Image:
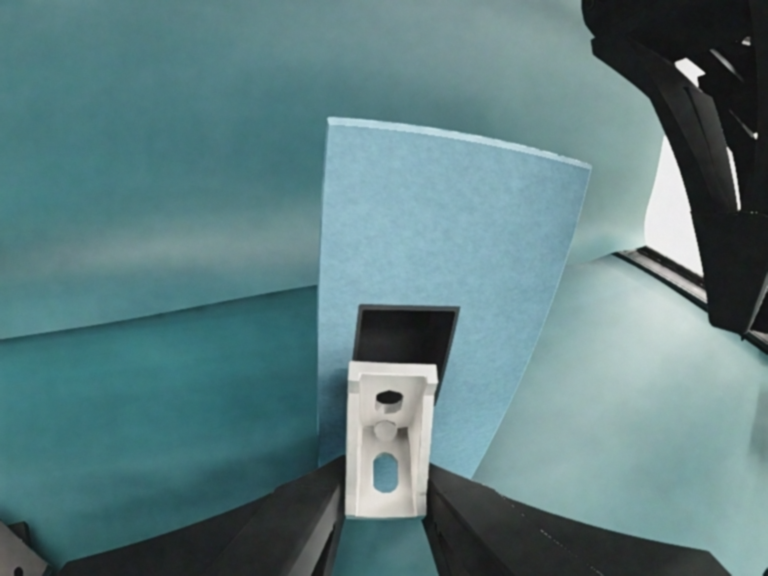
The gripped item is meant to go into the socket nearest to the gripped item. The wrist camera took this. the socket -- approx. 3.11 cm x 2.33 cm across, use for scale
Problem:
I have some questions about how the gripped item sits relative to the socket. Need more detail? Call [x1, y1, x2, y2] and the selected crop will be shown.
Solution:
[250, 230, 590, 570]
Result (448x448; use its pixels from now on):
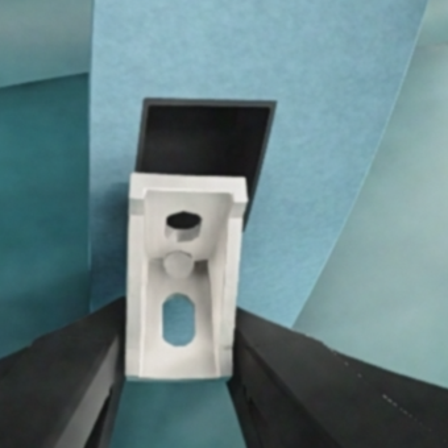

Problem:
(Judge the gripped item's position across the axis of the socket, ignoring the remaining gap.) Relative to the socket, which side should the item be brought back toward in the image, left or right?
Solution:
Right

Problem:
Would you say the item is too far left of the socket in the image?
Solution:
Yes

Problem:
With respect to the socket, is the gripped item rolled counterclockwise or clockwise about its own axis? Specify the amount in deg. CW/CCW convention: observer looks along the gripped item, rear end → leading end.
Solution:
counterclockwise, 4 degrees

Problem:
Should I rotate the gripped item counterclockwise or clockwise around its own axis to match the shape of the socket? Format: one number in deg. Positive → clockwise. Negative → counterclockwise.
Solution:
4

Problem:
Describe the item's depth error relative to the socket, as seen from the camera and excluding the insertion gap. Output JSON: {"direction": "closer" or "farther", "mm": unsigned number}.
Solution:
{"direction": "farther", "mm": 4.1}

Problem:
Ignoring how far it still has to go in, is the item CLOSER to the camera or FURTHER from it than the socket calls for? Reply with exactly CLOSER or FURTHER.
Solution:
FURTHER

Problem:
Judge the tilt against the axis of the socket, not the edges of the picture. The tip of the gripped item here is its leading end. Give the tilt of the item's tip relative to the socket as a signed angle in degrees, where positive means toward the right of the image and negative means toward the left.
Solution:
+10°

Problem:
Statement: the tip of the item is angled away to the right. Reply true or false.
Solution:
true

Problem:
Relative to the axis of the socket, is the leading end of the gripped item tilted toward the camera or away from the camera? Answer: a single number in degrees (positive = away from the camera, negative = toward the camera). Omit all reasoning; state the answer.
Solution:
-11

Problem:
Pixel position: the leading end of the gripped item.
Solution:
(181, 219)

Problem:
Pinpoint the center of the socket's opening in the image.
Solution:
(199, 175)

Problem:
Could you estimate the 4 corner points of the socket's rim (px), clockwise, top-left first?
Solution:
(144, 104), (274, 107), (241, 228), (133, 231)

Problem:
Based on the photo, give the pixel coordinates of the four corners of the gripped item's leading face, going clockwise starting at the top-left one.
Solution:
(126, 172), (248, 176), (223, 254), (129, 251)

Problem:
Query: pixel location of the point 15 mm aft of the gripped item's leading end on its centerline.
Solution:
(182, 294)

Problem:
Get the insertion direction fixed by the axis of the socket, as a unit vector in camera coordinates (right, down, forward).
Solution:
[-0.14, -0.48, 0.87]

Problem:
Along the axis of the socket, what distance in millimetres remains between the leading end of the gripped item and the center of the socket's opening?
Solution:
6.4 mm

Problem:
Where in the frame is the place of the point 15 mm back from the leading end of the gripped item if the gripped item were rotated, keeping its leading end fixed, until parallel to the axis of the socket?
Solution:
(195, 284)

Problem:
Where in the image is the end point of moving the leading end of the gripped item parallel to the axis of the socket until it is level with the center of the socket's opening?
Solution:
(176, 196)
